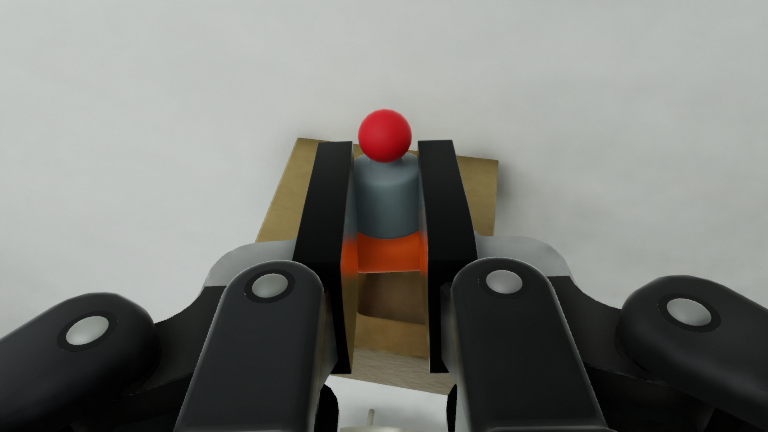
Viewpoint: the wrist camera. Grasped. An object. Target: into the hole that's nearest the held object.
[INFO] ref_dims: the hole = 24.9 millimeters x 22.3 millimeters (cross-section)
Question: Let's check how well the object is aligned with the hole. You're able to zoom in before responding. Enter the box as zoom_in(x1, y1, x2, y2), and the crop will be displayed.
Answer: zoom_in(240, 10, 610, 380)
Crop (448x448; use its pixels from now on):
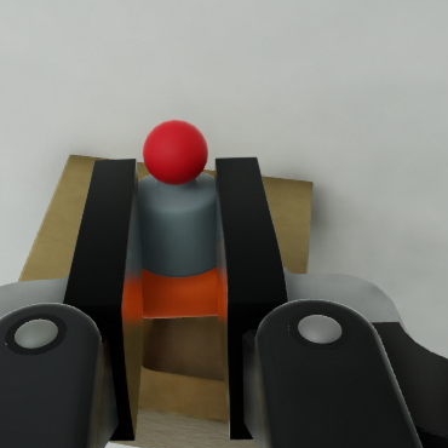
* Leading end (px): (180, 289)
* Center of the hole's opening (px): (200, 319)
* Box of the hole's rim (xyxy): [131, 262, 262, 385]
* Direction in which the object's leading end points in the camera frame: [0.04, 0.83, 0.55]
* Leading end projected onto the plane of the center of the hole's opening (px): (181, 333)
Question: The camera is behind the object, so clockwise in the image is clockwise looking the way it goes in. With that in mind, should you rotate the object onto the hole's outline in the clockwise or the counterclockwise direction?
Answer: Rotate it in the clockwise direction.
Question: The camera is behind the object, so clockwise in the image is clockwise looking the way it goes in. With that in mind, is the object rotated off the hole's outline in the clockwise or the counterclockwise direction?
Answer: It's rotated off in the counterclockwise direction.
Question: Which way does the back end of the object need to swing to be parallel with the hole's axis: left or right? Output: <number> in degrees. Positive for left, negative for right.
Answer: -2
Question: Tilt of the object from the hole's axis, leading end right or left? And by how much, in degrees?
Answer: 2° right
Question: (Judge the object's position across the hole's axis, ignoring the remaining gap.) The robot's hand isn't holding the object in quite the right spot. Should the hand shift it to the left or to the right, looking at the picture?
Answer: It should shift it to the right.
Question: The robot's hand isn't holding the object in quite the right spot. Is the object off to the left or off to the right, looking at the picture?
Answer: It's off to the left.
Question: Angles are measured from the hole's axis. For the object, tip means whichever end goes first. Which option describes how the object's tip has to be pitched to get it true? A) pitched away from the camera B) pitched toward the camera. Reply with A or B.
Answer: A
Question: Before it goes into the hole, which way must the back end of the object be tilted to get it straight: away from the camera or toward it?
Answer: The back end must be tilted 19° toward the camera.
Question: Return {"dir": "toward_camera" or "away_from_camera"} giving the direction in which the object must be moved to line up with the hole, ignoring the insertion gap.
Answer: {"dir": "away_from_camera"}
